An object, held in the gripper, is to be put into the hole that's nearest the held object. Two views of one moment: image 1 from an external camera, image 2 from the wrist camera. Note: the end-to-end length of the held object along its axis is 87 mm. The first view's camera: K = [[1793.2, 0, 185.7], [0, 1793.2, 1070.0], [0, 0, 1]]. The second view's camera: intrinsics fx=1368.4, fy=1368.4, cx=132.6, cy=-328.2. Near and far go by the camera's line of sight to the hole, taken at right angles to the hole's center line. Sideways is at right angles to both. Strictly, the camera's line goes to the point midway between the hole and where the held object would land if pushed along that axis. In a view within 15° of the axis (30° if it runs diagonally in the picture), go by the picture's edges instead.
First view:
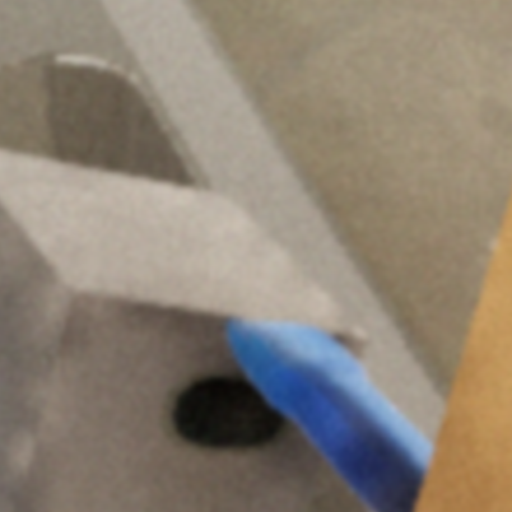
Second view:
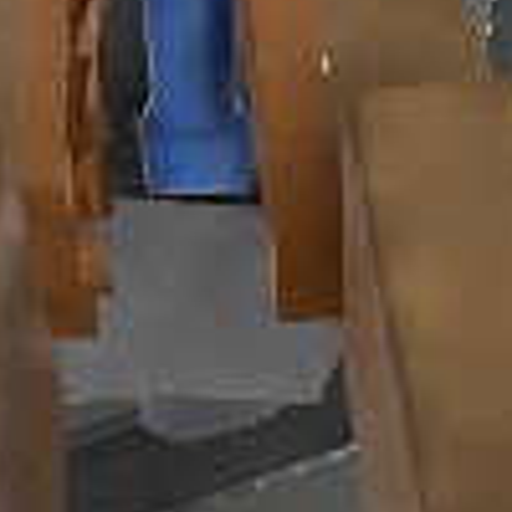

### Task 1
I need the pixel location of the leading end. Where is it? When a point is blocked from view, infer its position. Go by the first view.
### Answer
(263, 327)

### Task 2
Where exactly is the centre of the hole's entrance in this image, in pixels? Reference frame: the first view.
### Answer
(230, 414)

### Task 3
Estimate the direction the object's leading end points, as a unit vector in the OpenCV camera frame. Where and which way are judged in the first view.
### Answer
[-0.51, -0.73, 0.46]

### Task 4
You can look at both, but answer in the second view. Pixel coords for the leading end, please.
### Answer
(203, 191)

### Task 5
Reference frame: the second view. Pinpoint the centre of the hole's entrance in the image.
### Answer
(187, 124)

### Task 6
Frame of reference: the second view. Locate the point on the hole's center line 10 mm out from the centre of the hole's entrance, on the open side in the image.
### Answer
(204, 44)

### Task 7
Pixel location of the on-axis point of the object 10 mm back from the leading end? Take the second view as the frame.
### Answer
(192, 98)

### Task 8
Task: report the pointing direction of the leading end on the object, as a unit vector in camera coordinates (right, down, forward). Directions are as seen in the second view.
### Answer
[0.10, 0.86, 0.49]

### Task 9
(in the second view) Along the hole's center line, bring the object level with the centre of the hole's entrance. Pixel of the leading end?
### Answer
(199, 207)

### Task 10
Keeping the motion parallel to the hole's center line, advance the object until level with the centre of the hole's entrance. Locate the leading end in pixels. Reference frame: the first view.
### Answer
(252, 315)

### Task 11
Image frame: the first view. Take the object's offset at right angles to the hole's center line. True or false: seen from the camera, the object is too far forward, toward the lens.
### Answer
True

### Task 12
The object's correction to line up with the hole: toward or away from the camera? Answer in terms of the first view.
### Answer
Away

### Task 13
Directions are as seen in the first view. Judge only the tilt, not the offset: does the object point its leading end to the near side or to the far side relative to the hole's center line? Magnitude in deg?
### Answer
13.0° to the near side

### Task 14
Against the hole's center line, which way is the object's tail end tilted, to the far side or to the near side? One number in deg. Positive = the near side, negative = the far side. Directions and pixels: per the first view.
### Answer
-13.0

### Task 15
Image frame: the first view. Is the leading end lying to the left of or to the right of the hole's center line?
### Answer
Right

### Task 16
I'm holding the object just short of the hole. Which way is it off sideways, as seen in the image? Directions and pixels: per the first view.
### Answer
Right.
